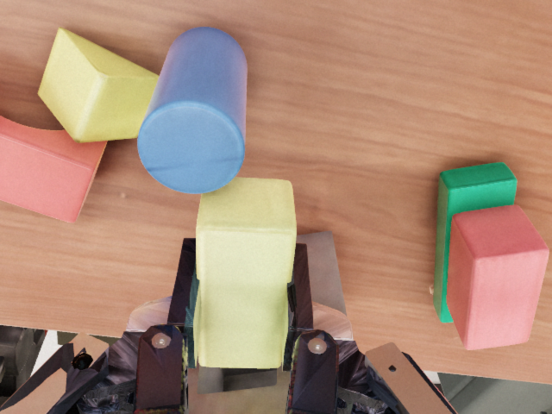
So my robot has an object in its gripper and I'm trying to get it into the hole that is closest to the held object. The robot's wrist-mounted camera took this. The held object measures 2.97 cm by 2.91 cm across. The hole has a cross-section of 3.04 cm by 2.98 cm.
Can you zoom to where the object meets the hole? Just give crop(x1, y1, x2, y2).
crop(20, 74, 360, 414)
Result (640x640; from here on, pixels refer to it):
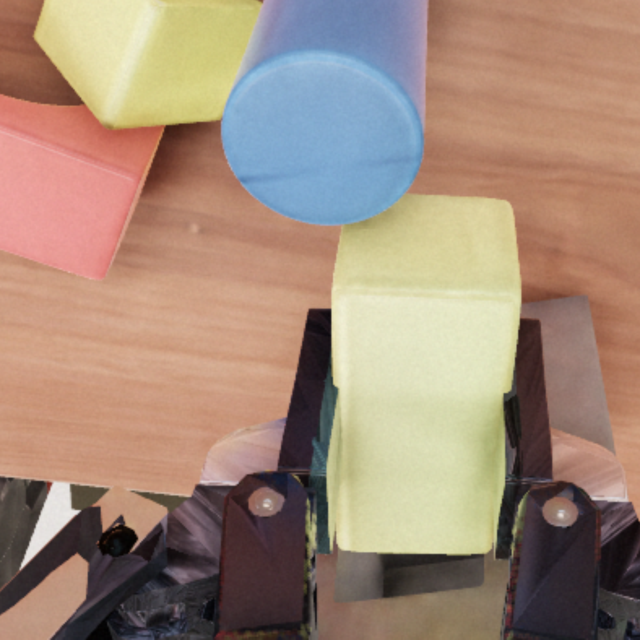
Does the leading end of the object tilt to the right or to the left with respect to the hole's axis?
Left
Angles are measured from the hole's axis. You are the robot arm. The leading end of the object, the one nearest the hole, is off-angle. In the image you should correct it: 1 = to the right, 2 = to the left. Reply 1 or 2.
1
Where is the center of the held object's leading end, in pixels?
[417, 495]
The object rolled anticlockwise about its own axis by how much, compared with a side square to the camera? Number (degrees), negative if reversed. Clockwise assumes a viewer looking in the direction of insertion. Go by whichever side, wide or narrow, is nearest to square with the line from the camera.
0
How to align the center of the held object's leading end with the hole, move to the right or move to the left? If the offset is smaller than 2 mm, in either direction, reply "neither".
Left
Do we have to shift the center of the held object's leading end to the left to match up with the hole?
Yes
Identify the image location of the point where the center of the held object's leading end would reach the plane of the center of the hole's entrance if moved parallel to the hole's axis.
[426, 524]
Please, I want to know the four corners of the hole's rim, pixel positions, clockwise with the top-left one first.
[345, 476], [480, 459], [485, 586], [332, 604]
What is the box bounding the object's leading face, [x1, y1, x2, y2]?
[335, 439, 493, 558]
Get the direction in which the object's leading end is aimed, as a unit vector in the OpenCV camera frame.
[-0.07, 0.83, 0.55]
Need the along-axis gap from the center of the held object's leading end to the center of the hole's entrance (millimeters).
10 mm
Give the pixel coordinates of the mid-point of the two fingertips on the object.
[425, 349]
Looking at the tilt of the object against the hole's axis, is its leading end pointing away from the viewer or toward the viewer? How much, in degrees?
Toward, 1°
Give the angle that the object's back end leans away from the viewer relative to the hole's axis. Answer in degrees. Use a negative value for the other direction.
1
